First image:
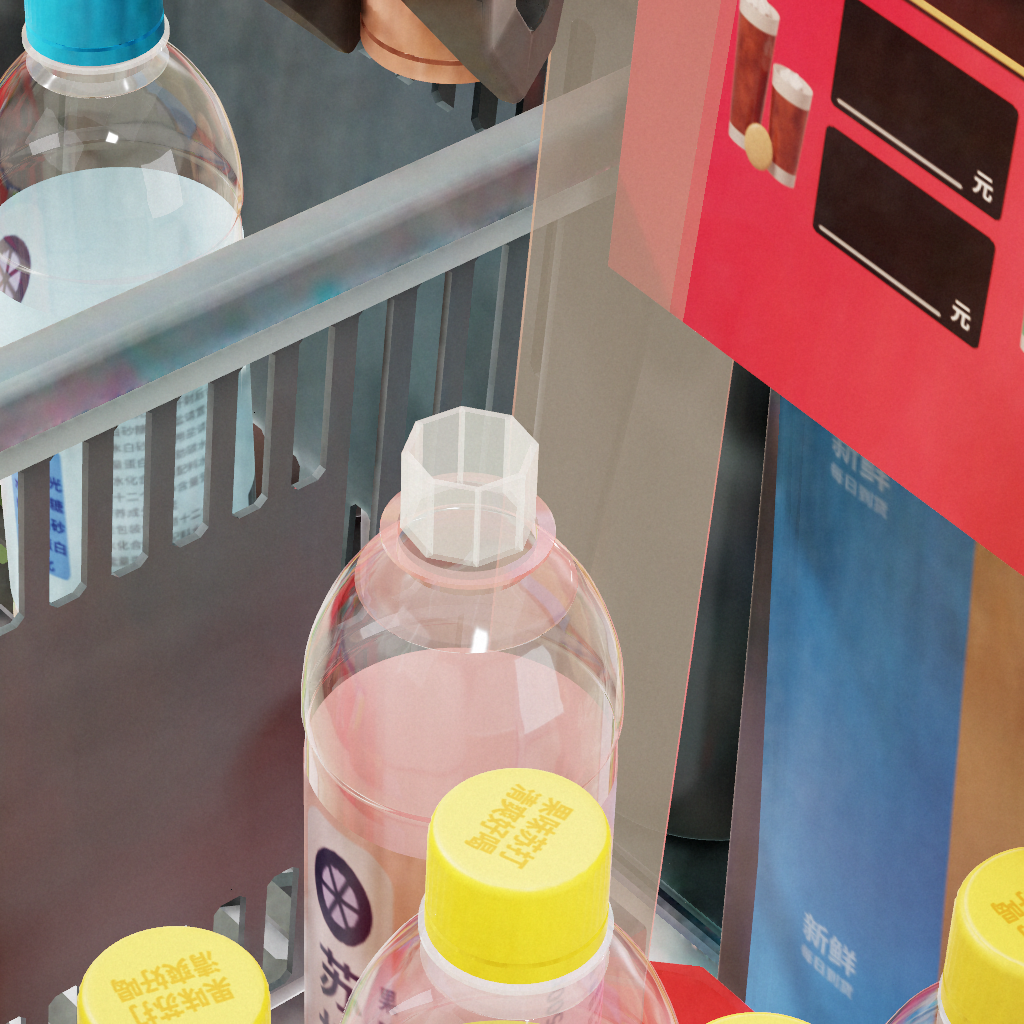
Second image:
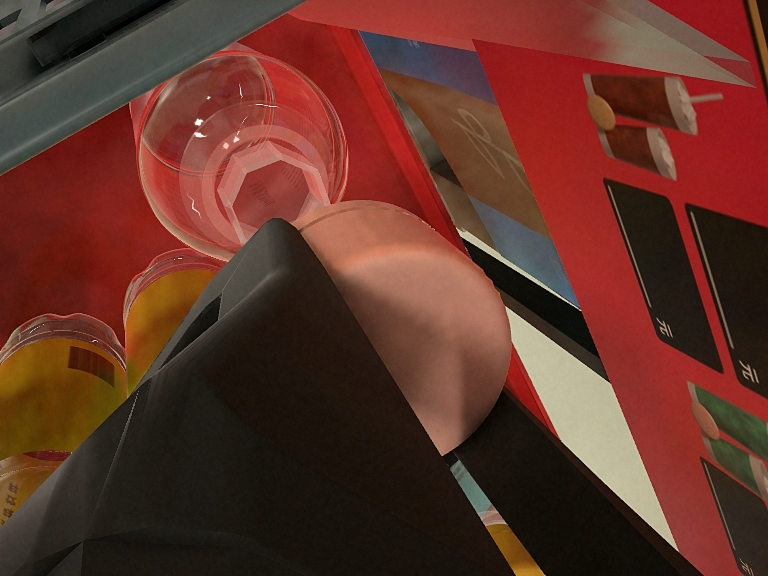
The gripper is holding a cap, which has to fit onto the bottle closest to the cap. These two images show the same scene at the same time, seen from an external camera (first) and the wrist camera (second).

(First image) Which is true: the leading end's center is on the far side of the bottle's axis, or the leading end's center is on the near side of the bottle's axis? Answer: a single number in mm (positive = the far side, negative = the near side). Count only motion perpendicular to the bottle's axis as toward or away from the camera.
5.4
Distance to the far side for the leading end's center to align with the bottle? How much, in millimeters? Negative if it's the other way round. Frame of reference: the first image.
-5.4
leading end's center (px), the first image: (450, 33)
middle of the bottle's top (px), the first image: (470, 448)
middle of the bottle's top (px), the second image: (279, 206)
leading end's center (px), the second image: (356, 306)
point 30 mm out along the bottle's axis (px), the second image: (306, 242)
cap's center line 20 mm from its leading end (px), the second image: (399, 366)
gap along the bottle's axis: 83.1 mm
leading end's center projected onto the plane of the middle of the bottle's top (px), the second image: (260, 179)
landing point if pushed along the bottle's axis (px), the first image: (440, 428)
